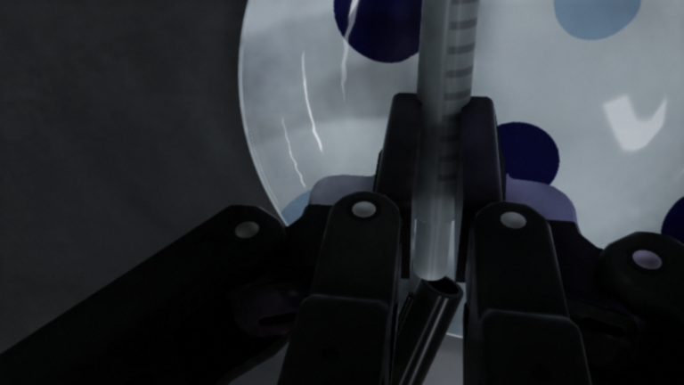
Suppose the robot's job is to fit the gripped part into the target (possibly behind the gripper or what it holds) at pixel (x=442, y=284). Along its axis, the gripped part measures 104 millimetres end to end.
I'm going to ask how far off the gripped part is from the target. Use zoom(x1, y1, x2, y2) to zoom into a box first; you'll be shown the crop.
zoom(340, 170, 520, 350)
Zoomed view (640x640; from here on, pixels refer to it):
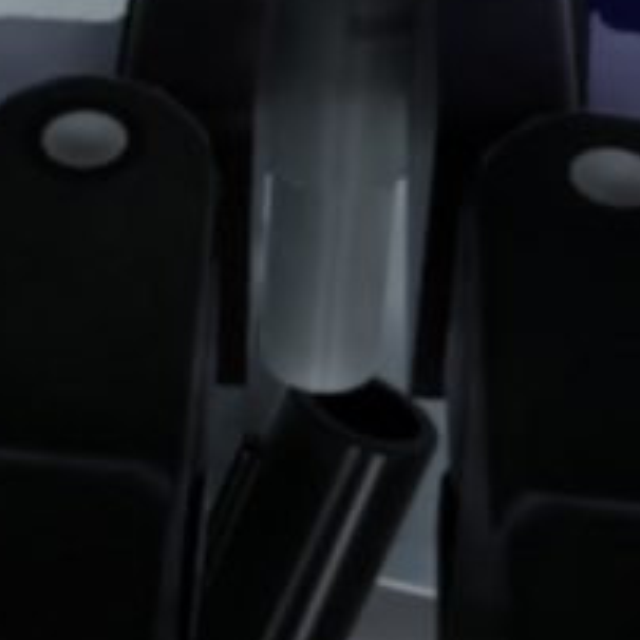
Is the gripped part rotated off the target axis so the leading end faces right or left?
Right
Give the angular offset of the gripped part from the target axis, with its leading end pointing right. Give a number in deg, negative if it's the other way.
14.7
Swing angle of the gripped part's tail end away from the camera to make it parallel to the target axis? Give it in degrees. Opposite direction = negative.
15.8
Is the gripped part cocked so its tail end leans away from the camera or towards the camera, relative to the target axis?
Towards
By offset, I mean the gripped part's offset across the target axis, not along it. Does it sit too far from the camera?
No.
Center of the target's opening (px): x=364, y=406
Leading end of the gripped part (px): x=319, y=354
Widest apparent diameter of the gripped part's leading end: 120 px
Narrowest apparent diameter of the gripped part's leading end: 74 px
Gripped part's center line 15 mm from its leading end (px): x=332, y=183
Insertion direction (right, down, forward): [-0.31, 0.88, 0.36]
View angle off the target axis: 64.6 deg
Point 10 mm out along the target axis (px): x=415, y=295
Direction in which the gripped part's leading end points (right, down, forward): [0.02, 0.85, 0.52]
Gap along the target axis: 5.5 mm
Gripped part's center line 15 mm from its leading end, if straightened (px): x=398, y=175
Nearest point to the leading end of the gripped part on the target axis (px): x=392, y=345
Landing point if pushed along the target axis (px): x=292, y=416
